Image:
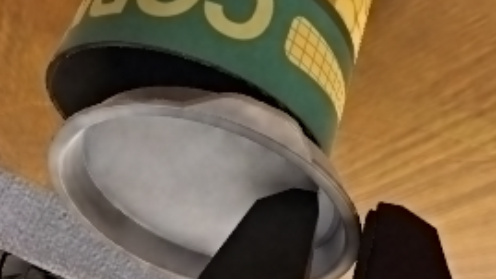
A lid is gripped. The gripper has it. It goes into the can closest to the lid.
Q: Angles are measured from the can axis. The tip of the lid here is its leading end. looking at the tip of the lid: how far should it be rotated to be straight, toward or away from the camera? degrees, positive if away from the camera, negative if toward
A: -11°
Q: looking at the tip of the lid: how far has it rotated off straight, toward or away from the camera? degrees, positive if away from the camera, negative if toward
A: +11°
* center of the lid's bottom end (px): (210, 183)
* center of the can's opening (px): (183, 135)
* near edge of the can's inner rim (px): (204, 64)
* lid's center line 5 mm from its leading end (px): (203, 202)
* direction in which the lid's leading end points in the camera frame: [0.26, -0.74, 0.62]
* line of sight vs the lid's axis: 57 degrees
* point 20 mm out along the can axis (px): (151, 217)
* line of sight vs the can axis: 65 degrees
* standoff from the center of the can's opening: 9 mm
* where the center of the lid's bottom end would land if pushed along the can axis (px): (222, 149)
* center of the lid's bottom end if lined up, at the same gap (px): (170, 169)
